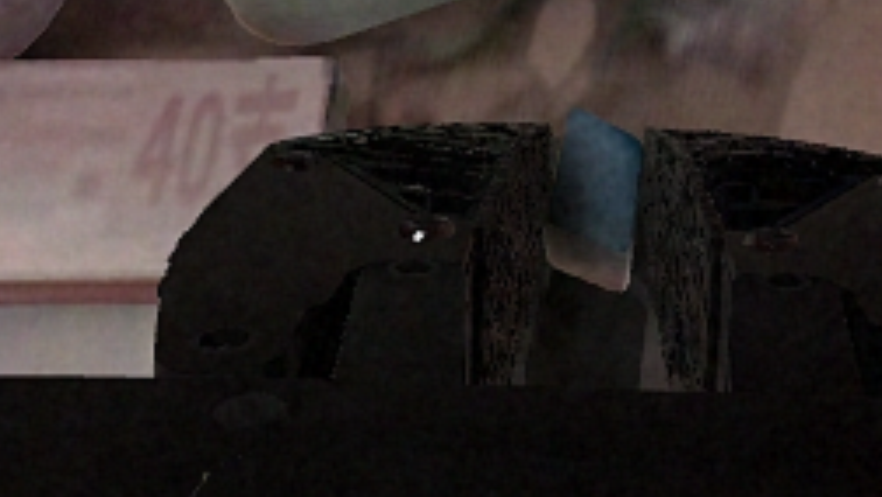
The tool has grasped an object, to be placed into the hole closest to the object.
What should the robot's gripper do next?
Tilt the object's top 4° nearer to the camera, pivoting on its lower end. Move the object 14.1 mm nearer to the camera. Then push it straight in.

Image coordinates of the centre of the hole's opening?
(591, 331)

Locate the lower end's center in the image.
(596, 222)

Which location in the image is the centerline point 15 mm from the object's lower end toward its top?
(598, 178)

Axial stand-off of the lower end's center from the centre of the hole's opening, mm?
Hard to tell from nearly end-on: about 1 to 19 mm. A look from the side would settle it.

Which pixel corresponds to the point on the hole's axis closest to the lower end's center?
(591, 319)

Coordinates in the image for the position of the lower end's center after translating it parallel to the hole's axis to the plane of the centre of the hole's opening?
(595, 236)
